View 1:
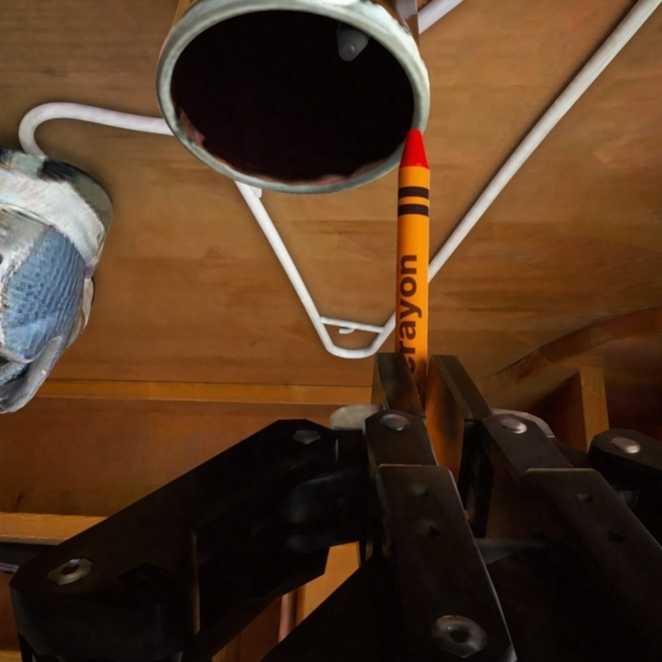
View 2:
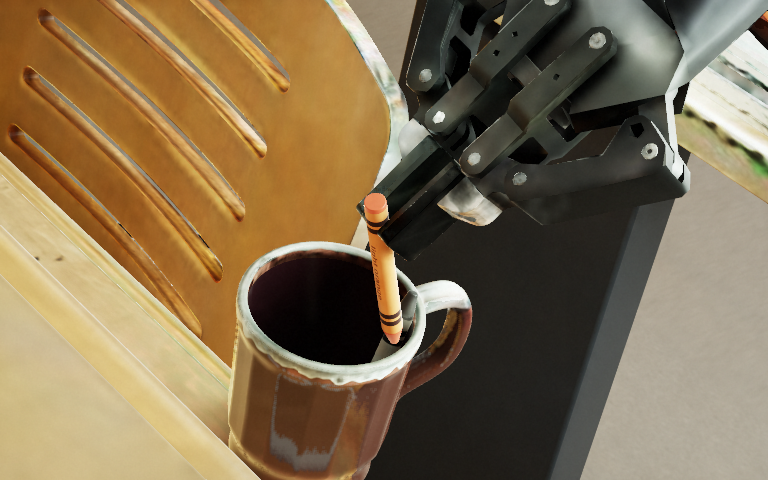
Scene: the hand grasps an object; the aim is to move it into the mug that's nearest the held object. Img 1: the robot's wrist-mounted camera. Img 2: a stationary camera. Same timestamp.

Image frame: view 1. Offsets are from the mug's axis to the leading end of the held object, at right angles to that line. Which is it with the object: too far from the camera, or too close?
Too close to the camera, 4 mm.

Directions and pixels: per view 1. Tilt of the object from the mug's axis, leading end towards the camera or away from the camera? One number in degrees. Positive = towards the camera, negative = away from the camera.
19

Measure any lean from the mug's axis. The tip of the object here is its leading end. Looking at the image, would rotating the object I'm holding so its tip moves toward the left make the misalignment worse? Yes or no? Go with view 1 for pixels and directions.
Yes

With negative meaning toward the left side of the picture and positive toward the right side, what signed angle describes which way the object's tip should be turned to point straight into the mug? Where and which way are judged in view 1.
+2°

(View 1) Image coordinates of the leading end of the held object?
[414, 130]

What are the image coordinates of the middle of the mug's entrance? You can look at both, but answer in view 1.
[292, 115]

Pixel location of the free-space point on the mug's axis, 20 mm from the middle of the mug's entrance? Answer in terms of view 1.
[285, 174]

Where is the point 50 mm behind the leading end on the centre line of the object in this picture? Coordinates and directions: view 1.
[411, 318]

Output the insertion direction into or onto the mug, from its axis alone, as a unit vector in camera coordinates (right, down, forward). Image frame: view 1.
[0.06, -0.91, 0.42]

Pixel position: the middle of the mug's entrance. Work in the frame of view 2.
[332, 303]

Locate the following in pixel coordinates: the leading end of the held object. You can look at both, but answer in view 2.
[394, 341]

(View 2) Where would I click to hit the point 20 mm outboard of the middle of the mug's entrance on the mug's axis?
[340, 265]

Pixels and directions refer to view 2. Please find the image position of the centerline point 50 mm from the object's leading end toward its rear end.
[383, 265]

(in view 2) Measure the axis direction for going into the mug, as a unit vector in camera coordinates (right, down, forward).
[-0.17, 0.74, 0.65]

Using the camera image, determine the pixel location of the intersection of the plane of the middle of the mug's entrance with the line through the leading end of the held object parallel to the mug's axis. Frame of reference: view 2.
[391, 353]

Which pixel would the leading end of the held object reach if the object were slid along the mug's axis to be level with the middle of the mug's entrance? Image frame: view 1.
[414, 111]
